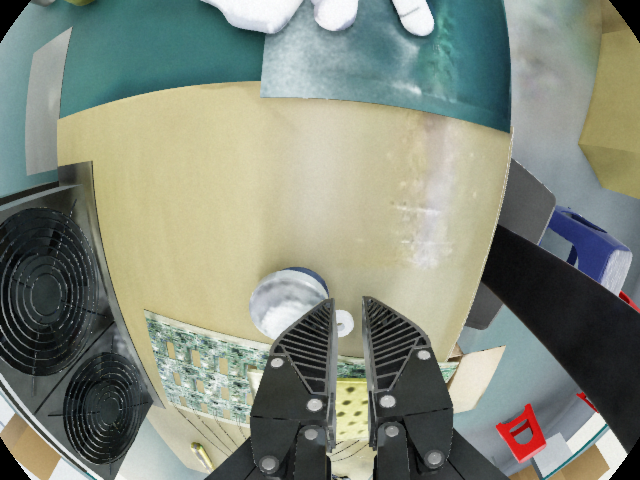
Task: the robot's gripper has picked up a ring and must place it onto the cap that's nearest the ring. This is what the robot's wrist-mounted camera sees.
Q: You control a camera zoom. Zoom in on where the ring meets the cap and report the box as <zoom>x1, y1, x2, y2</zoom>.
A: <zoom>210, 160, 480, 430</zoom>
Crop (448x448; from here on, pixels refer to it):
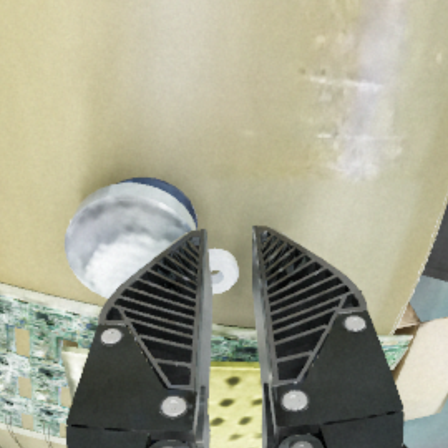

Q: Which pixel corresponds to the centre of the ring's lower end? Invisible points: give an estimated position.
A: (212, 268)

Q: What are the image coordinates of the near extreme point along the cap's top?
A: (129, 196)

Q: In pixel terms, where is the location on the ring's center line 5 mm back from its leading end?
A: (214, 277)

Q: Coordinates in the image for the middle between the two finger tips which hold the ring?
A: (213, 263)

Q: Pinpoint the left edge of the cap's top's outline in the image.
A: (63, 250)

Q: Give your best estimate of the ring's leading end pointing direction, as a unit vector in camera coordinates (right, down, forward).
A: [-0.06, -0.33, 0.94]

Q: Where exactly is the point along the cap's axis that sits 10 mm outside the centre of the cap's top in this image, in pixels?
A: (127, 274)

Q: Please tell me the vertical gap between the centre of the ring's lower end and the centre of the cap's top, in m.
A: 0.0047

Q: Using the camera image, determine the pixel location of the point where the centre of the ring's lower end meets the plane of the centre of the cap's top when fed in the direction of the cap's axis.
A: (212, 259)

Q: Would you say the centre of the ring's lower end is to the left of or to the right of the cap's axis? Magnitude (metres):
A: 0.0277 m right
